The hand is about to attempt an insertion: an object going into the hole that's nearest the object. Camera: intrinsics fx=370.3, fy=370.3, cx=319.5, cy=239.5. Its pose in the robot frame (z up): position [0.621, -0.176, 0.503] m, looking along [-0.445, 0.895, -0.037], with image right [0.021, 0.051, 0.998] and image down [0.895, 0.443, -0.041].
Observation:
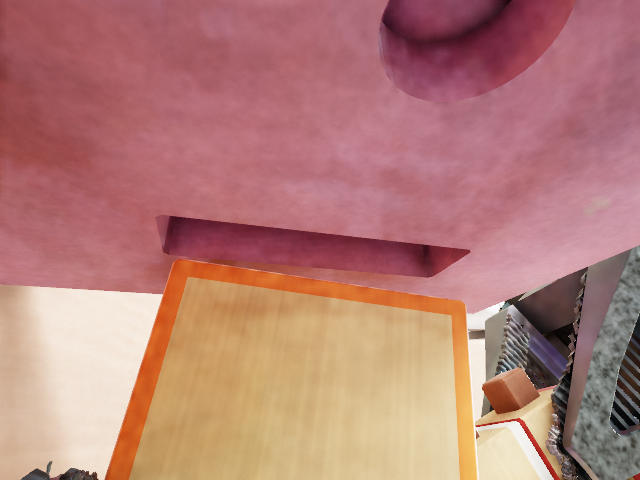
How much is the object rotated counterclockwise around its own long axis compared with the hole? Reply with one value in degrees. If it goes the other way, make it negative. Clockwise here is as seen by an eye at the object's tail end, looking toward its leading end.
9
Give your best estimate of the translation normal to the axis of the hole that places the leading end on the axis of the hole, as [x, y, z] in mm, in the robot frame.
[0.0, -8.2, 0.6]
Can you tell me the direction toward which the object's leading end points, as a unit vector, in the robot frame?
[-0.99, 0.02, 0.13]
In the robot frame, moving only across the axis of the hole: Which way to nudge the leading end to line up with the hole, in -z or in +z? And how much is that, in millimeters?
+z, 0.6 mm
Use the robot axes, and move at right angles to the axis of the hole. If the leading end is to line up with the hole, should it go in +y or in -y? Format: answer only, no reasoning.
-y
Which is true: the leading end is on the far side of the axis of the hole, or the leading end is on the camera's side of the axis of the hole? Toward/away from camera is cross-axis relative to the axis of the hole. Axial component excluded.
Far side
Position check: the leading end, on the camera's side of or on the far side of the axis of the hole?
Far side
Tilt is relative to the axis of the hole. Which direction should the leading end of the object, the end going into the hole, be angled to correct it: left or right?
left
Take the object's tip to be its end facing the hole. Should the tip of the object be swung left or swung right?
It should be swung left.
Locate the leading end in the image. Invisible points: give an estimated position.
(319, 290)
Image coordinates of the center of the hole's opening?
(320, 252)
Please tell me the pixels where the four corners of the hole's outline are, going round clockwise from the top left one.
(154, 213), (473, 250), (430, 278), (163, 254)
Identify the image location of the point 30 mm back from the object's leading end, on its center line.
(303, 436)
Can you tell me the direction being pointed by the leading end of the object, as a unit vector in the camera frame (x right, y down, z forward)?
[0.11, -0.88, 0.45]
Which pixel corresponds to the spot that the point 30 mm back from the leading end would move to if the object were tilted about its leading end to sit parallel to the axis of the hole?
(323, 436)
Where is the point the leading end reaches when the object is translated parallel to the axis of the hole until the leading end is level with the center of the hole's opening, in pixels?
(319, 266)
